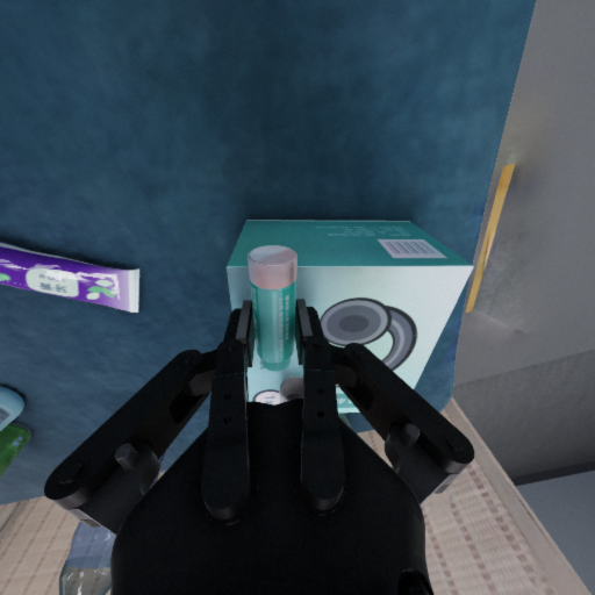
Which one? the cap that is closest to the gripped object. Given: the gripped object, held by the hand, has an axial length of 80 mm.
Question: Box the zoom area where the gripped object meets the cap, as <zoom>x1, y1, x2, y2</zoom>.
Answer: <zoom>180, 250, 360, 430</zoom>
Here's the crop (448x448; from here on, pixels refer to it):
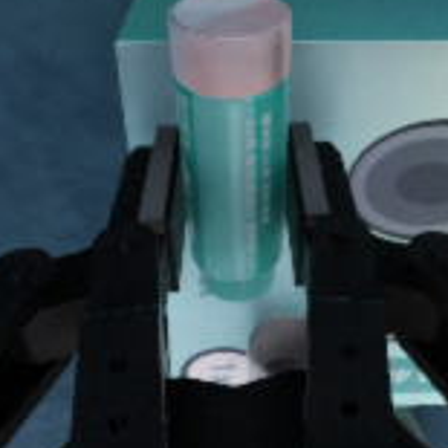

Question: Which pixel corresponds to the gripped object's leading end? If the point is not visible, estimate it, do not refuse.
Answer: [238, 272]

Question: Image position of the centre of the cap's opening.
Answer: [287, 345]

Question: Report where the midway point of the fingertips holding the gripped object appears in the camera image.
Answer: [235, 167]

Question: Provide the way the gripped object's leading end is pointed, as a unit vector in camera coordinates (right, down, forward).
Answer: [-0.03, 0.83, 0.56]

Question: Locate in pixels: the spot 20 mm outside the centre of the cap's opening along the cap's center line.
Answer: [289, 303]

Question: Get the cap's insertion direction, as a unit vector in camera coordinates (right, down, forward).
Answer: [-0.03, 0.84, 0.54]

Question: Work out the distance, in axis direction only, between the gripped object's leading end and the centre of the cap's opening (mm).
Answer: 36

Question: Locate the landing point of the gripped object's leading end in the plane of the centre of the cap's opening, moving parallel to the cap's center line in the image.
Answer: [240, 353]

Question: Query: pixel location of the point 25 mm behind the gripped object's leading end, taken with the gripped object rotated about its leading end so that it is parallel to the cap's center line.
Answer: [237, 204]

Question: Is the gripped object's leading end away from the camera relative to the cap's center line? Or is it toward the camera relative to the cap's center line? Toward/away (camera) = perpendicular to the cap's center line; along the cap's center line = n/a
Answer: toward

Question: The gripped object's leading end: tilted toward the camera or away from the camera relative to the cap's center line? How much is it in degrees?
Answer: 1 deg away

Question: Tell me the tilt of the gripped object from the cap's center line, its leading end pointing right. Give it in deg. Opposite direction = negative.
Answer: 0
